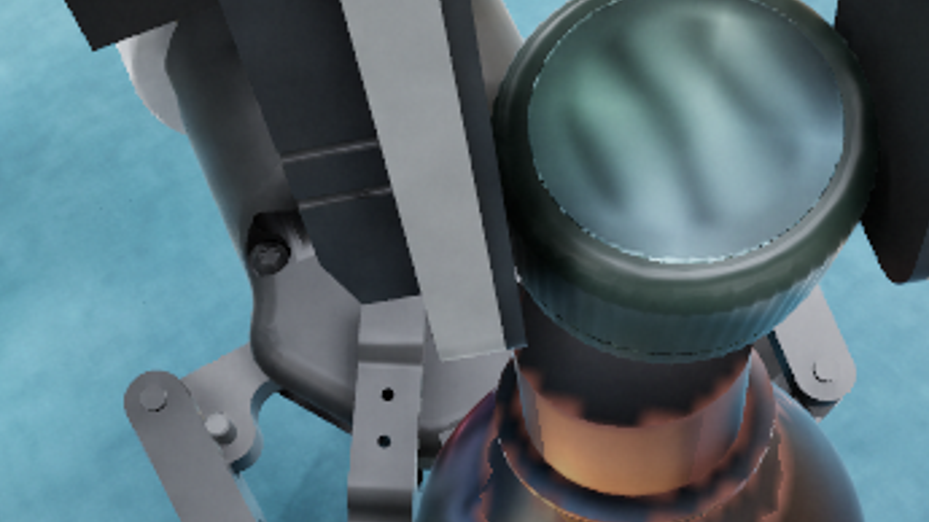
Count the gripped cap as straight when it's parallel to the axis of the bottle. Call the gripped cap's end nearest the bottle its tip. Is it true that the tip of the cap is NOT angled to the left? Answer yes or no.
no
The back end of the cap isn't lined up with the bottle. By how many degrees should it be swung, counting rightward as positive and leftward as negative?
-4°
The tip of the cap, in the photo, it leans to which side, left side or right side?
left
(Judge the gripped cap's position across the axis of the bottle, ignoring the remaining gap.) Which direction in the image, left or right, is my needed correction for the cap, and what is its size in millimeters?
Left, 3 mm
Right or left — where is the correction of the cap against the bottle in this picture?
Left
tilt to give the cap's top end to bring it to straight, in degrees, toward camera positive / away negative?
-18°
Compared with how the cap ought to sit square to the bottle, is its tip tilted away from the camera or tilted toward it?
Away from the camera
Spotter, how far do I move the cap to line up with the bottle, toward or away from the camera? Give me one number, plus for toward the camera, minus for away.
-2 mm
